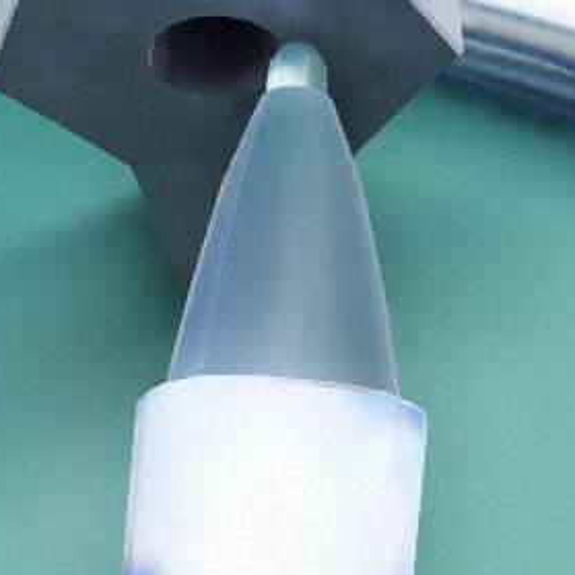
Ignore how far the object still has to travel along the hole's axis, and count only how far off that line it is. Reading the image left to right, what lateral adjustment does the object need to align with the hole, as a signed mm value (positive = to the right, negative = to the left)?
-6.5 mm
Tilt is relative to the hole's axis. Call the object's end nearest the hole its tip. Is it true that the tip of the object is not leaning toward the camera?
No
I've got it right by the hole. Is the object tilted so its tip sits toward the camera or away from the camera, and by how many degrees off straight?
Tip toward the camera, 10°
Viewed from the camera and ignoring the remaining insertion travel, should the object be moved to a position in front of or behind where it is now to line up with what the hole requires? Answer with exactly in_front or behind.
behind
